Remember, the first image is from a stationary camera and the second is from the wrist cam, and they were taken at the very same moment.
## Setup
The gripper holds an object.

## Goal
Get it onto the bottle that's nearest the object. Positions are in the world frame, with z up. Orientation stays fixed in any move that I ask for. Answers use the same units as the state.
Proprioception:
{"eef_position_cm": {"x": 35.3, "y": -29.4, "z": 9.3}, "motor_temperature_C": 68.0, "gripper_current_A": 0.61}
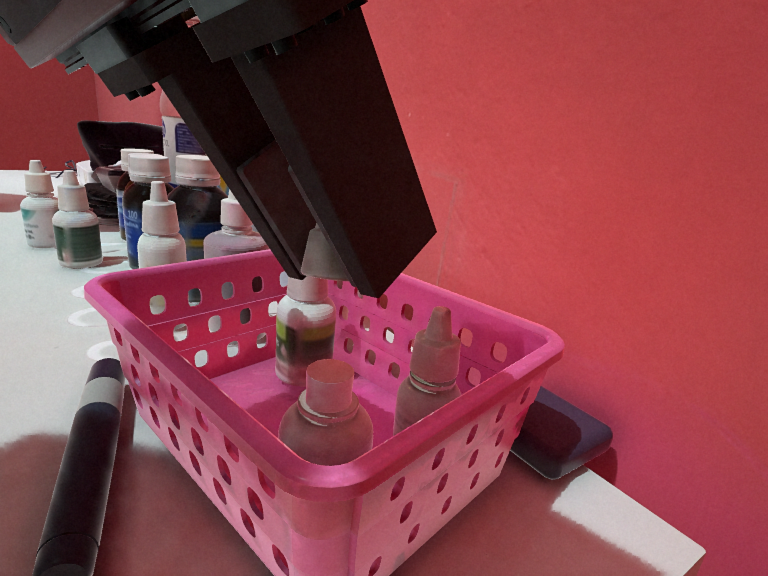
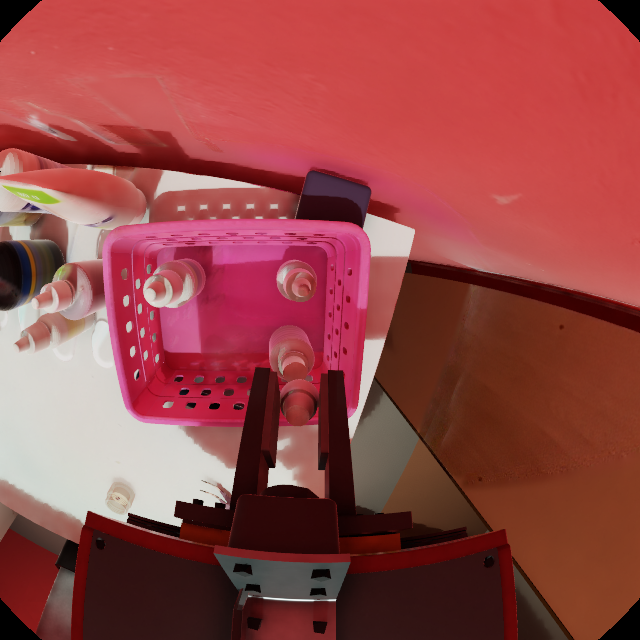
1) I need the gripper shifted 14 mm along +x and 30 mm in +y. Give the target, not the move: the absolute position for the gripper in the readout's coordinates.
{"x": 36.7, "y": -26.4, "z": 9.3}

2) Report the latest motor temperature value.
68.0 C

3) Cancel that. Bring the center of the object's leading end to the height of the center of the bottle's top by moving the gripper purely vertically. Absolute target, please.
{"x": 35.3, "y": -29.4, "z": 6.3}
